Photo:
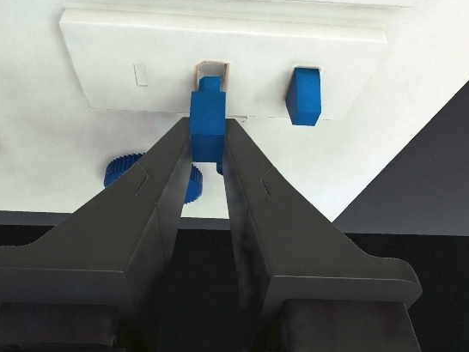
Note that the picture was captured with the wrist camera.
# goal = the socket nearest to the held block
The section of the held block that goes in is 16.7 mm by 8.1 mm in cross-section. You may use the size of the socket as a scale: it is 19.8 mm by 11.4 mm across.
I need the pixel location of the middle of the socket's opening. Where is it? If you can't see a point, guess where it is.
(210, 80)
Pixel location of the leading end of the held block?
(210, 89)
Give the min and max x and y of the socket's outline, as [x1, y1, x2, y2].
[196, 62, 226, 95]
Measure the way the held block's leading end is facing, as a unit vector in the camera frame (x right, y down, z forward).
[0.03, -0.85, 0.53]
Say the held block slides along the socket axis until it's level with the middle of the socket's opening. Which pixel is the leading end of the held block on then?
(210, 75)
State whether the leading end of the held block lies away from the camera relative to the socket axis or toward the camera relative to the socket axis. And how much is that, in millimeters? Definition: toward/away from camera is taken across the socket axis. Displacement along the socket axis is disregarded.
3 mm toward
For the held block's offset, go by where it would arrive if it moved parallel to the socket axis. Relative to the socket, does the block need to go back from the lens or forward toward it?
Back from the lens, 3 mm.
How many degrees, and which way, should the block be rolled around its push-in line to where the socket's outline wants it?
3° clockwise.
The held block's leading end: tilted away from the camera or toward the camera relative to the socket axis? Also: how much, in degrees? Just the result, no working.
2° toward
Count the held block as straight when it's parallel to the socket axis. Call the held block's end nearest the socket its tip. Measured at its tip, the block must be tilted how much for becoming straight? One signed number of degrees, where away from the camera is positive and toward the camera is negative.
+2°
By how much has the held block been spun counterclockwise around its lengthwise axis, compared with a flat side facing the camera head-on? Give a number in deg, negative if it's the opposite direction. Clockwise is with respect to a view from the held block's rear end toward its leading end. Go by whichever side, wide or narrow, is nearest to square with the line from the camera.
2
